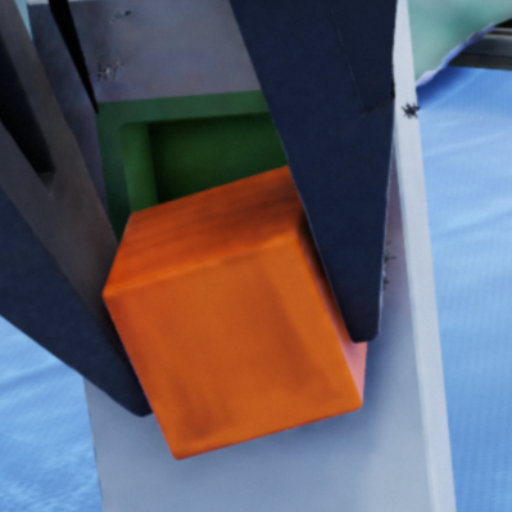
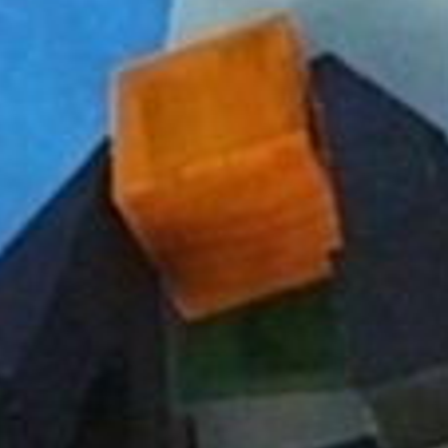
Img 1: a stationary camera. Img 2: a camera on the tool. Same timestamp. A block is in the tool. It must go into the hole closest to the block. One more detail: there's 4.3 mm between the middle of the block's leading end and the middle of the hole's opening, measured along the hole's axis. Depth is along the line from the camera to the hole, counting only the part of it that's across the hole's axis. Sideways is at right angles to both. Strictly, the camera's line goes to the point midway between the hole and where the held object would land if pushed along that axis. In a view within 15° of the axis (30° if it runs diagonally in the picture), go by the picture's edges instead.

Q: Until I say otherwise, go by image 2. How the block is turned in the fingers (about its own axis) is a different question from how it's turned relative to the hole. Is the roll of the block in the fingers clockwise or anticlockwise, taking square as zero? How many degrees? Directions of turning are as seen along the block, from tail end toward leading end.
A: 1 degree anticlockwise
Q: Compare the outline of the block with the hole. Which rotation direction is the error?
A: Counterclockwise
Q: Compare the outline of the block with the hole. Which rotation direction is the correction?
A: Clockwise
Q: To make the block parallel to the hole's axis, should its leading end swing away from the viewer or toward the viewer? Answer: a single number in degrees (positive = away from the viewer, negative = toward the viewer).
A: 10
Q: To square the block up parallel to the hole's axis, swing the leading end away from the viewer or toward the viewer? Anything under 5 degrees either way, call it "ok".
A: Away
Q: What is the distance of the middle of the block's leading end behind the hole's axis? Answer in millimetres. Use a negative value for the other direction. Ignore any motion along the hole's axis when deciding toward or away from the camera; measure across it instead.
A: 7.7
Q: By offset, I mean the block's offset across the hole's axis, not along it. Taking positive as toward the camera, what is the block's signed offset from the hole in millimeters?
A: -7.7 mm
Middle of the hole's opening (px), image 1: (225, 211)
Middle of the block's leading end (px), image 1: (250, 267)
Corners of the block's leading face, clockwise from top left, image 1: (127, 212), (308, 156), (370, 321), (195, 372)
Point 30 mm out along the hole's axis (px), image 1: (176, 273)
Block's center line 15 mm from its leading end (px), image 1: (240, 317)
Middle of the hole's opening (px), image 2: (299, 283)
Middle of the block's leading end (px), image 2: (269, 225)
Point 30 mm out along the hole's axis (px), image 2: (233, 158)
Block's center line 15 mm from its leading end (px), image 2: (230, 150)
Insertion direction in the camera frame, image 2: [0.27, 0.63, 0.72]
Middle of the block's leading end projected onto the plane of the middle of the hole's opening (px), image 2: (278, 242)
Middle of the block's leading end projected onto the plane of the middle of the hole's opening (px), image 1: (256, 258)
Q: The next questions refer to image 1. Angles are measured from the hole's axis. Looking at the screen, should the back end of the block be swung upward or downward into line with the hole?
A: upward
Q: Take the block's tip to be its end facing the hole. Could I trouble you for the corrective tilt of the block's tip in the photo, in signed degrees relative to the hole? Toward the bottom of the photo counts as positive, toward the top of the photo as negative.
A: +9°
